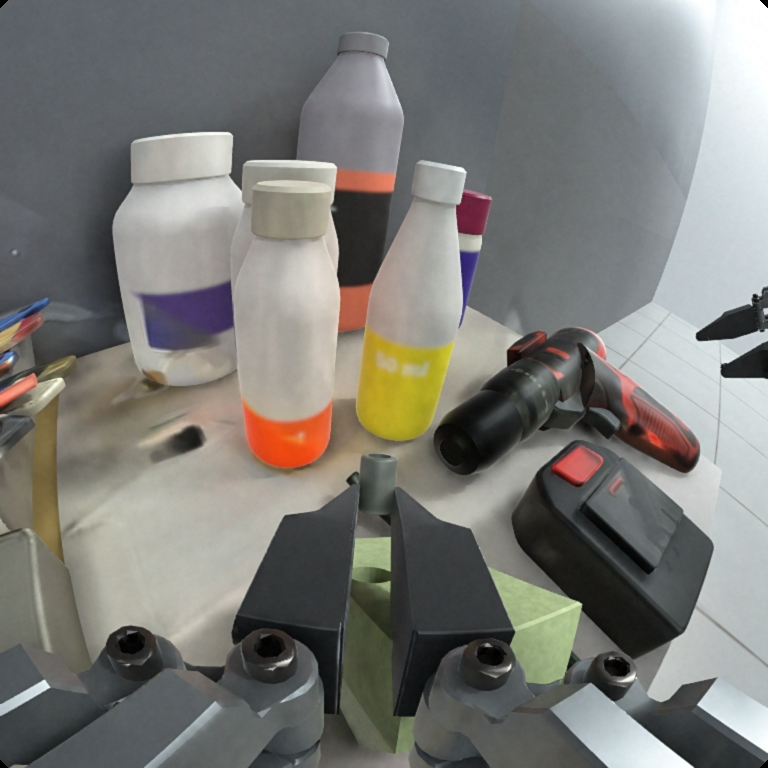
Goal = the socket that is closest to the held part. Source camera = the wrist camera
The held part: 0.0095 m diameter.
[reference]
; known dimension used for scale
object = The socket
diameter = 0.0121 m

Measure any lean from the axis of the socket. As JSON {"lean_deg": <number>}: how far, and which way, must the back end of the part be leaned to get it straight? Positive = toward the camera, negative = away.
{"lean_deg": -9}
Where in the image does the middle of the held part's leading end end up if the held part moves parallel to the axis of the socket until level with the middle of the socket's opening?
(370, 568)
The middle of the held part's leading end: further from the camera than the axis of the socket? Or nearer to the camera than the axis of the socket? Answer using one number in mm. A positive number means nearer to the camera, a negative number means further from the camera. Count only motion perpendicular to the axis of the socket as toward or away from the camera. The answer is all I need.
-5
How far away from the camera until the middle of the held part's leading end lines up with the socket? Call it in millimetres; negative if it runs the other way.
-5
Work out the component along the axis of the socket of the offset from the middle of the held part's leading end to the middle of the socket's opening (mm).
17
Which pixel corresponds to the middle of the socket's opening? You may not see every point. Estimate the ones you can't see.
(370, 574)
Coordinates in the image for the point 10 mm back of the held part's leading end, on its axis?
(378, 473)
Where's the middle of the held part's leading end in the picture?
(374, 509)
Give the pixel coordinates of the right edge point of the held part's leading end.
(393, 511)
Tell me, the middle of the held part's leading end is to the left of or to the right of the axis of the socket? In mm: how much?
0 mm
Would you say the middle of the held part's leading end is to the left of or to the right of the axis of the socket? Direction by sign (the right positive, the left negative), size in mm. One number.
0
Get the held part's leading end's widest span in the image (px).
37
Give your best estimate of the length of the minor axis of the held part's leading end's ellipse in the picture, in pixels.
12
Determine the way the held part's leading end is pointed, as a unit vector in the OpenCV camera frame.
[-0.09, 1.00, -0.01]
